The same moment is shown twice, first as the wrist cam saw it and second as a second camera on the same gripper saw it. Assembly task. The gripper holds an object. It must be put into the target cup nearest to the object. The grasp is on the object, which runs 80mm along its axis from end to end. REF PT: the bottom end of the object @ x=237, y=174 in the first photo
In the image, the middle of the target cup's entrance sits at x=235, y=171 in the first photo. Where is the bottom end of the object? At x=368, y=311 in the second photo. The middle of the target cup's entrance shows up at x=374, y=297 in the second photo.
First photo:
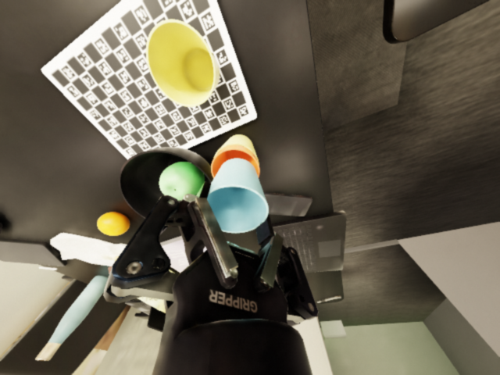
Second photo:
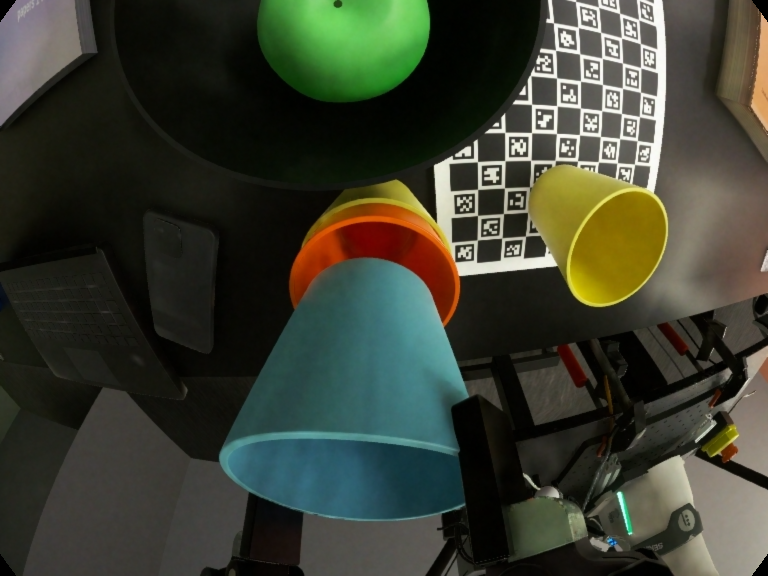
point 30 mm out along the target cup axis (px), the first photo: x=233, y=182
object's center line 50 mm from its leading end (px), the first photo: x=236, y=195
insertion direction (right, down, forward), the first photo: [0.02, -0.59, 0.80]
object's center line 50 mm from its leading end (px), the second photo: x=361, y=408
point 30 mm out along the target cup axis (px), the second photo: x=373, y=344
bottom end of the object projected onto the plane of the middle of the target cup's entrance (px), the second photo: x=368, y=303
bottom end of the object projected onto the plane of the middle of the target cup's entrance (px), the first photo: x=238, y=172

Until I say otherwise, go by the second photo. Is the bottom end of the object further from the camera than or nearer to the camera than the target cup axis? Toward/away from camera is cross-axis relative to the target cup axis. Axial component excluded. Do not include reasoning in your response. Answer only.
further

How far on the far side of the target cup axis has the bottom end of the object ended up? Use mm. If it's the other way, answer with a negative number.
3.9

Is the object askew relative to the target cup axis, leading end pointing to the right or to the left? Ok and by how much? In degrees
right, 1 degree

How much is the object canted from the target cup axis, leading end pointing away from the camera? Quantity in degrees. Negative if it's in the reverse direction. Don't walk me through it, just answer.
-2

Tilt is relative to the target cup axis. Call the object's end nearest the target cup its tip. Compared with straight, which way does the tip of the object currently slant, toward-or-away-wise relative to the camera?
Toward the camera
